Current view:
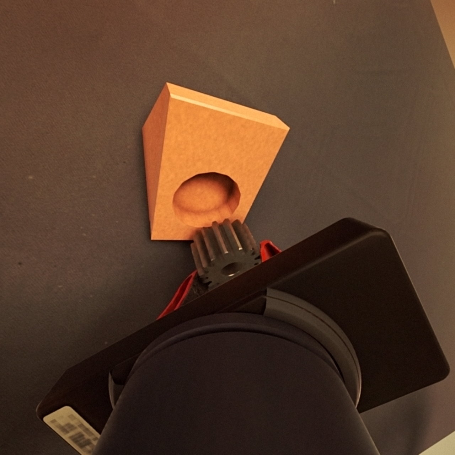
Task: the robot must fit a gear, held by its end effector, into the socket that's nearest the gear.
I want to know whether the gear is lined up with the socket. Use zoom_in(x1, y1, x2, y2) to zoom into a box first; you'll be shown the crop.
zoom_in(130, 120, 310, 300)
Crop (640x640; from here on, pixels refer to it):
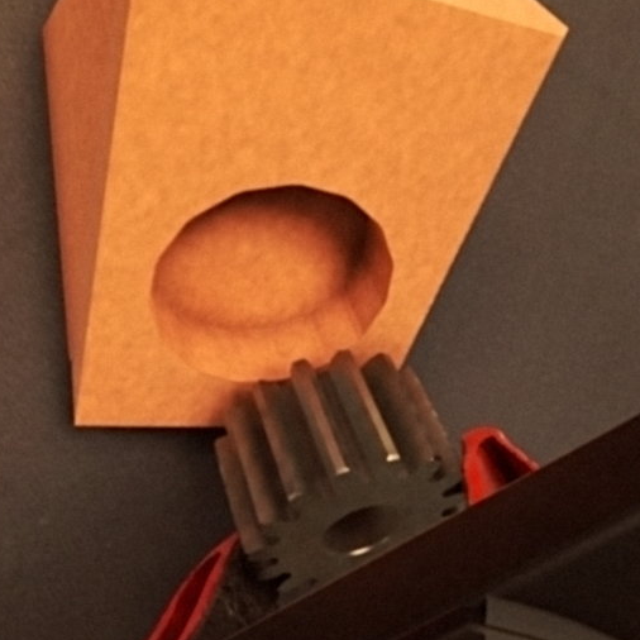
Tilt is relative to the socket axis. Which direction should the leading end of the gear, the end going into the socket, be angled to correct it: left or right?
right
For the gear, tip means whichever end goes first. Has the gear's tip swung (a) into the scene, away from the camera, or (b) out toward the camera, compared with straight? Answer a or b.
b
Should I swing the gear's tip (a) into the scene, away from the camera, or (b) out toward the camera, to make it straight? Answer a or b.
a
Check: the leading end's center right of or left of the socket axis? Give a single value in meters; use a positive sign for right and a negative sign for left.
+0.0001
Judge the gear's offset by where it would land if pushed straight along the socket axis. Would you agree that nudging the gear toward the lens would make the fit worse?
No
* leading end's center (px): (320, 424)
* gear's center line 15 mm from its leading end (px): (344, 485)
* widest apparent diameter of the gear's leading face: 213 px
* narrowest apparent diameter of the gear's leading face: 125 px
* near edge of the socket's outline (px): (240, 191)
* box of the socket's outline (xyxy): [150, 184, 392, 380]
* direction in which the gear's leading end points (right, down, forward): [-0.32, -0.72, 0.62]
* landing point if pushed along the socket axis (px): (311, 399)
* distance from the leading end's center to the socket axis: 0.0298 m
